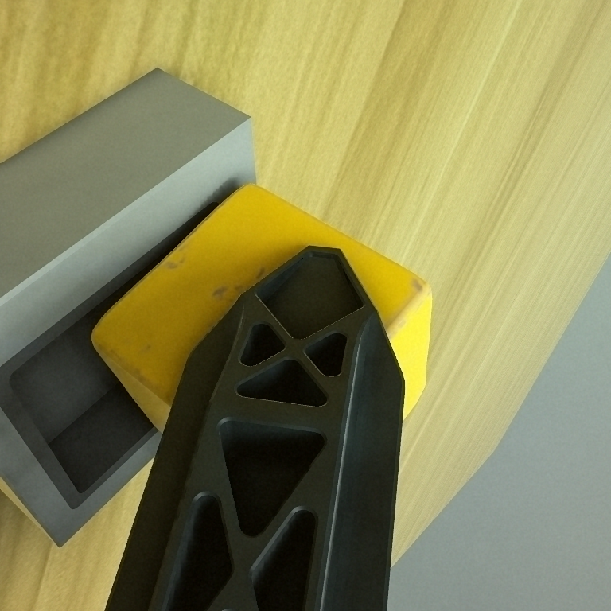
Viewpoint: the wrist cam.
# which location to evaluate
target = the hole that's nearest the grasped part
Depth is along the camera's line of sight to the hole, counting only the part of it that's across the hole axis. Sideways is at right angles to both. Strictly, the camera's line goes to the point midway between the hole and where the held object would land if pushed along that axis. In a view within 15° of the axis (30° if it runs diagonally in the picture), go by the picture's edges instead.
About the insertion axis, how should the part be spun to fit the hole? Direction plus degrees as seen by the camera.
CW 9°

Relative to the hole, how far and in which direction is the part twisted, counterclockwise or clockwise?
It's twisted 9° counterclockwise.

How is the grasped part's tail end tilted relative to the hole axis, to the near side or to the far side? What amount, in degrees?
near side, 1°

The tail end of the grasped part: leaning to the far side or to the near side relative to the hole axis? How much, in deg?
near side, 1°

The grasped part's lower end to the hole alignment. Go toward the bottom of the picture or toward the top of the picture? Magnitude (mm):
down, 14.5 mm

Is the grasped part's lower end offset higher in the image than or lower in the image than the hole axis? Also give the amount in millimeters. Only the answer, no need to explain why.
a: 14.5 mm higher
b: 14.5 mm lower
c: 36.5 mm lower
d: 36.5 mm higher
a

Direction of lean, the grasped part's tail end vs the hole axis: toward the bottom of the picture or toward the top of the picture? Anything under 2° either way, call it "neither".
neither

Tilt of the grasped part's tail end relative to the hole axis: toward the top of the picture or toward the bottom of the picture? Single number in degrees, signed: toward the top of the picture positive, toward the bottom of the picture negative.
-1
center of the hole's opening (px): (141, 363)
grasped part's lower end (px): (197, 310)
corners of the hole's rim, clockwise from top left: (5, 378), (209, 217), (230, 354), (80, 495)
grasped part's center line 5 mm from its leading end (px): (215, 323)
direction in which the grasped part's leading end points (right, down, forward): [-0.76, -0.50, 0.41]
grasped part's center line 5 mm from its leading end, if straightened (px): (216, 323)
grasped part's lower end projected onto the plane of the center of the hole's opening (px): (184, 301)
